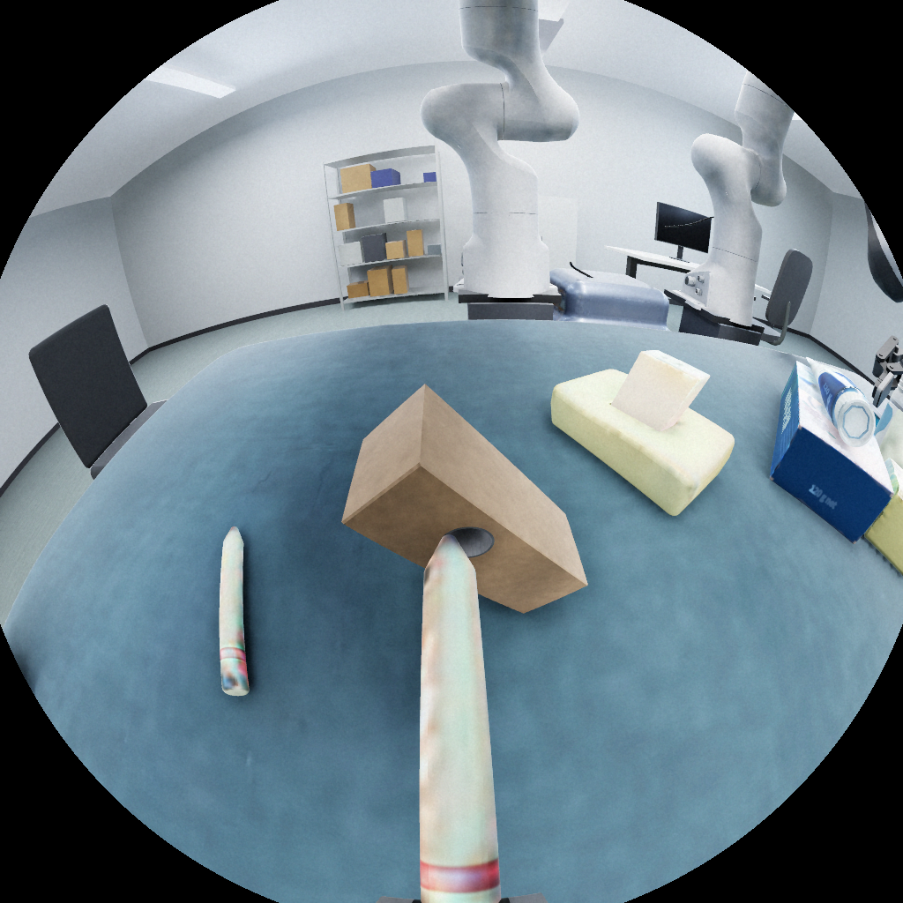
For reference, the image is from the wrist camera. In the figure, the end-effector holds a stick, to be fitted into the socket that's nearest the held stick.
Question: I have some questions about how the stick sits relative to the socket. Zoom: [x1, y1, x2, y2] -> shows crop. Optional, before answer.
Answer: [330, 470, 600, 740]
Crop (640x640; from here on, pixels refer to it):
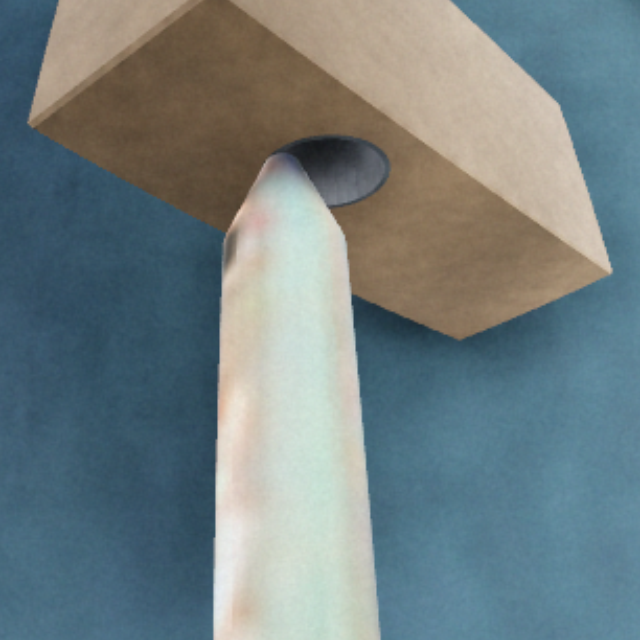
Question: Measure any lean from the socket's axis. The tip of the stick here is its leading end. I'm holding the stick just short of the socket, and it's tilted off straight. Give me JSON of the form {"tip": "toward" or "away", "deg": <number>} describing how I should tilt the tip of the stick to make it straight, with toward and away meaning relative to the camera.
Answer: {"tip": "toward", "deg": 6}
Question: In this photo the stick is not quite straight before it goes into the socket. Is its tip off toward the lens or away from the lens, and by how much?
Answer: Away from the lens, 6°
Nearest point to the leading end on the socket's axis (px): (326, 190)
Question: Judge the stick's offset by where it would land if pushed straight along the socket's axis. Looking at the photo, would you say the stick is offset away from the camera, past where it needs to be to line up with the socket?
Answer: No
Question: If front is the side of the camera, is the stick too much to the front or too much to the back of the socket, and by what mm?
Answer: Too much to the front, 6 mm.
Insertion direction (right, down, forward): [-0.03, -0.63, 0.78]
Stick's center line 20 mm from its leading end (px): (286, 323)
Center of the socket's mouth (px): (325, 174)
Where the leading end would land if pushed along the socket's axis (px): (281, 146)
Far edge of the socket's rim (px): (326, 206)
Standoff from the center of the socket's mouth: 2 mm
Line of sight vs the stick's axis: 48°
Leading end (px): (282, 162)
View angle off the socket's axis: 55°
